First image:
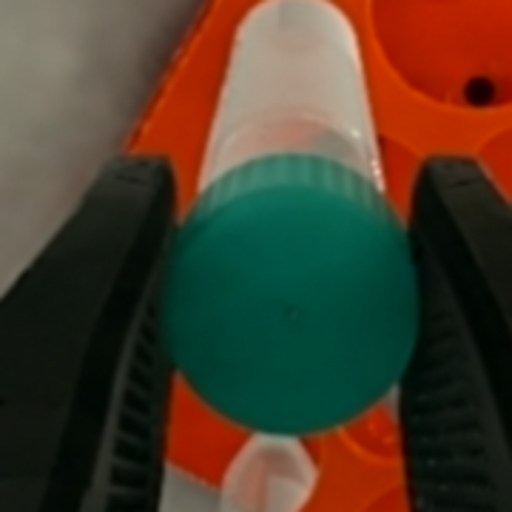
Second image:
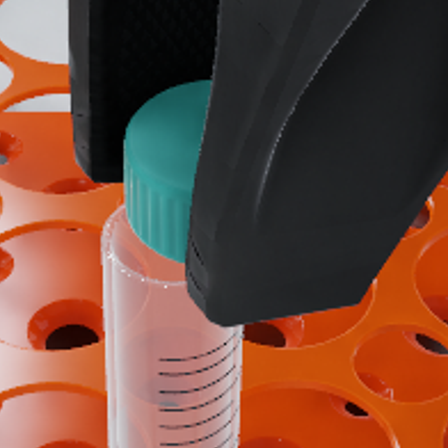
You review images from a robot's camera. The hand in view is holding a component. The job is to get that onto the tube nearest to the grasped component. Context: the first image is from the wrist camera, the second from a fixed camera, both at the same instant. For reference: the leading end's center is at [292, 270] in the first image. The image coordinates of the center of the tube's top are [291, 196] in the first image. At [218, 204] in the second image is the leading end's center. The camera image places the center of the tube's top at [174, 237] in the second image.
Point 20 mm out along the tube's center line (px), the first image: [288, 283]
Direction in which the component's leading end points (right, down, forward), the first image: [-0.01, -0.07, 1.00]
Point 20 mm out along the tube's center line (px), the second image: [176, 101]
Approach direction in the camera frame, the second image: [-0.07, 0.75, 0.66]
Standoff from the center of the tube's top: 2.4 mm
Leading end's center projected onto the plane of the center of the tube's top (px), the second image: [218, 219]
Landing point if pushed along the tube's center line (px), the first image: [292, 260]

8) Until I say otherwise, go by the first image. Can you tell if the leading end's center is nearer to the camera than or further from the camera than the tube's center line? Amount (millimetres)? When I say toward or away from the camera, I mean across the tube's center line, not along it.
Further, 5.9 mm

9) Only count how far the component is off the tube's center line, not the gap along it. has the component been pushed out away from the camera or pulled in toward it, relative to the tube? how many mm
pushed out away from the camera, 5.9 mm

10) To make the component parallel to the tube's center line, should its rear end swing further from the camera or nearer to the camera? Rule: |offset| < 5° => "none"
none

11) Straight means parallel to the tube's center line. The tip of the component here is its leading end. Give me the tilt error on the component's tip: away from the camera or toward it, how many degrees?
Away from the camera, 2°

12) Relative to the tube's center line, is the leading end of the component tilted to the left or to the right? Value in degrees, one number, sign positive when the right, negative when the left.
0

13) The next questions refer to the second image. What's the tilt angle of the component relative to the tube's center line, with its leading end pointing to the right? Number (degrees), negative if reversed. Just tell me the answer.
2
